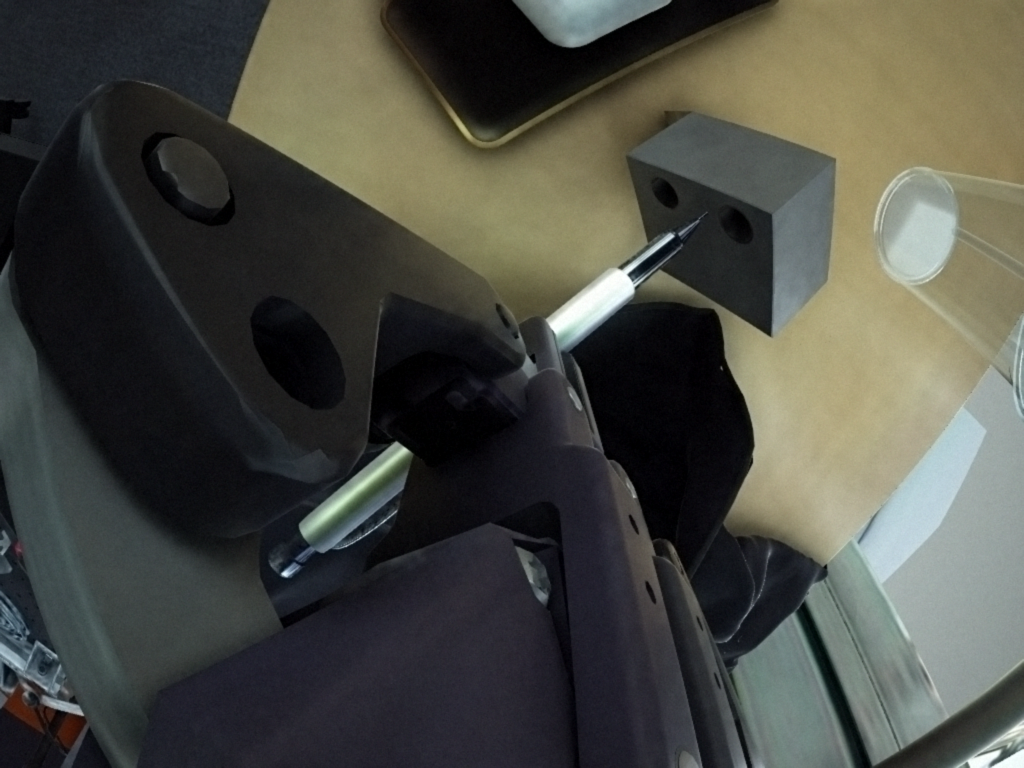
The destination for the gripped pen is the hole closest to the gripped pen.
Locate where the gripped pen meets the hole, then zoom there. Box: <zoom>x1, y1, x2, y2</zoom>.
<zoom>610, 140, 770, 300</zoom>
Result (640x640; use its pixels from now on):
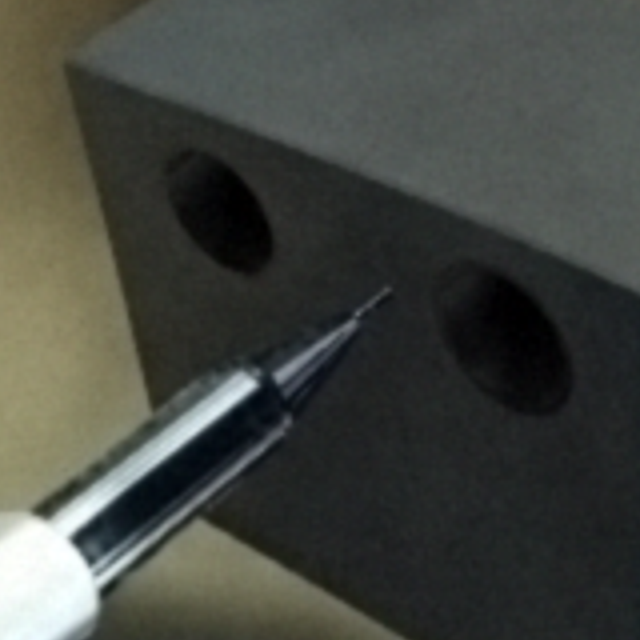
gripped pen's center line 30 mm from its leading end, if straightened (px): (92, 527)
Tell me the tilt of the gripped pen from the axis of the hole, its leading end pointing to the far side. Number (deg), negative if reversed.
1.5
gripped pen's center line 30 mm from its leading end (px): (100, 529)
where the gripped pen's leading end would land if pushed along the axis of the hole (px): (407, 277)
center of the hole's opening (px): (501, 338)
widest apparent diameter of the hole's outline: 163 px
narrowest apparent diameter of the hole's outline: 93 px
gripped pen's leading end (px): (387, 293)
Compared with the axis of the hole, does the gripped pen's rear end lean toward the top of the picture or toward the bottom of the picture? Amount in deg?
down, 0.8 degrees
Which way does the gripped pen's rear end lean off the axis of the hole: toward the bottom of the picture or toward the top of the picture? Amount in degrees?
down, 0.8 degrees
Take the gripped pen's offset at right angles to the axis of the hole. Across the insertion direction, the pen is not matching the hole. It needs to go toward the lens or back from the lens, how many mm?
Toward the lens, 4.2 mm.
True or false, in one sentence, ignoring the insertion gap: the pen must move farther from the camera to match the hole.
False, it must not move farther from the camera.
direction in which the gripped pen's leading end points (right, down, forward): [0.76, -0.63, 0.13]
